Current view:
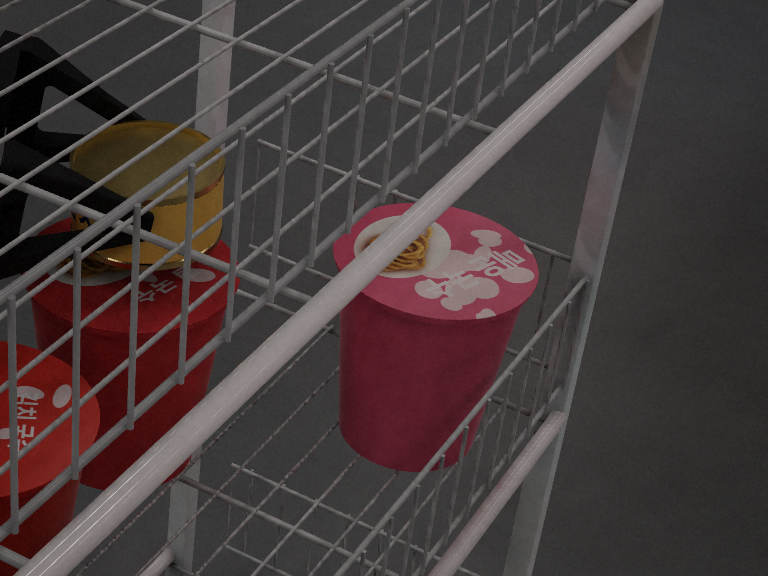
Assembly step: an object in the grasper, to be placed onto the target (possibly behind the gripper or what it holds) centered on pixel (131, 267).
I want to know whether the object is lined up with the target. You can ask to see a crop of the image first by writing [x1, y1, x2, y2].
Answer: [0, 10, 410, 420]
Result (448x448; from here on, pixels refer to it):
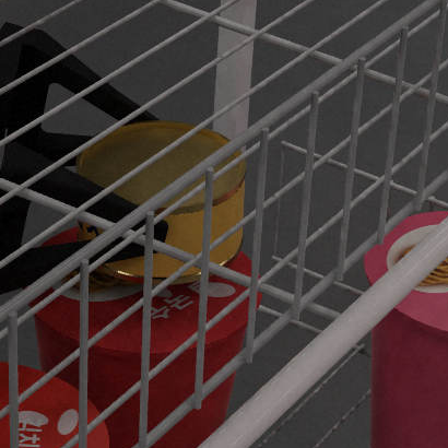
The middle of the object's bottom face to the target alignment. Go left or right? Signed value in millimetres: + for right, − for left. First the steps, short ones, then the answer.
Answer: Leading end at (160, 238), target at (143, 280)
Gap along the axis ≈ 24.1 mm
Pushed straight on, it lands at (158, 281)
Its miss has a component of 15.0 px right
Scale that way ≈ 2.19 px/mm
Offset = 15.0 / 2.19 = 6.8 mm
Final answer: -6.8
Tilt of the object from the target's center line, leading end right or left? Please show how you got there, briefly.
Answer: Leading end at (160, 238)
30 mm back along its center line: (161, 181)
If it were straight, that would be at (163, 181)
The difference has a component of 1.9 px left
At about 2.27 px/mm, that's 1.9 / 2.27 = 0.8 mm
Its tail end leans asin(0.8 / 30) = 2° that way, so its leading end points right
Final answer: right
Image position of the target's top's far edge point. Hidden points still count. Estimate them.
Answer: (146, 216)
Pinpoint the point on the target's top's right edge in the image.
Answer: (263, 286)
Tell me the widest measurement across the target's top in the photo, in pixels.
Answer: 241
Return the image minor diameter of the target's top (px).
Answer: 135
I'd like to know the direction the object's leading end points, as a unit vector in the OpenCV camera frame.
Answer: [-0.09, 0.81, 0.57]
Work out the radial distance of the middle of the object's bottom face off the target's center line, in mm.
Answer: 6.9
